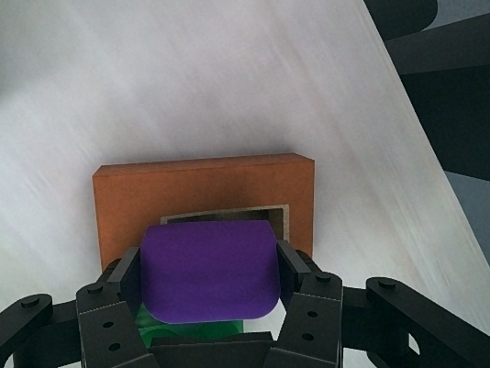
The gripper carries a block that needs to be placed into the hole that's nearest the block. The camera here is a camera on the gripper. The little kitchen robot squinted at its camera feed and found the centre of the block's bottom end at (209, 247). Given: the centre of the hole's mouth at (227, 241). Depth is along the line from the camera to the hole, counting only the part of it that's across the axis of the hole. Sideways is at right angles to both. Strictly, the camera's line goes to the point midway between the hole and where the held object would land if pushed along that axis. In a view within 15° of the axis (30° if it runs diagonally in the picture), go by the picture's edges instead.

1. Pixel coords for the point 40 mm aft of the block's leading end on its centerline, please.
(211, 301)
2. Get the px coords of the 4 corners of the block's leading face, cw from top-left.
(147, 223), (268, 218), (267, 271), (152, 276)
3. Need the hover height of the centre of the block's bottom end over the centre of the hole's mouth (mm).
5.1 mm
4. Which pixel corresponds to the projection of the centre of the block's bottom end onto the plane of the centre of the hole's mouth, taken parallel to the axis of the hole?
(207, 243)
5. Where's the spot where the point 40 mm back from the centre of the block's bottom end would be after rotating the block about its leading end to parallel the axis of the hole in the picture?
(226, 293)
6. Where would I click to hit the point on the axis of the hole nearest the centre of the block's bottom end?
(230, 245)
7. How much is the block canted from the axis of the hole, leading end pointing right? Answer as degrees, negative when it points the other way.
9
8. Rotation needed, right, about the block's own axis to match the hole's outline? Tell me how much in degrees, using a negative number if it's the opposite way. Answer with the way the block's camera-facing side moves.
0
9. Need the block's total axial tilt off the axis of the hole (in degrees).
9°
